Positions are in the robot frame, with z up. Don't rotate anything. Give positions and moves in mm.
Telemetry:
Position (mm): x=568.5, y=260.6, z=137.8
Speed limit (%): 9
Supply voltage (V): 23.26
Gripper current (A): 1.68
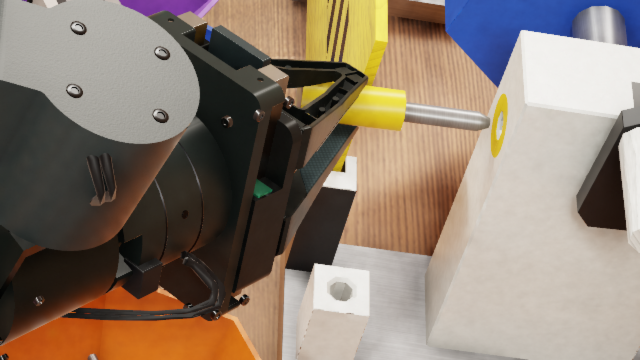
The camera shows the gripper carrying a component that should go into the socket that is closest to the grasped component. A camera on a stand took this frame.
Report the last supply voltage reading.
23.26 V
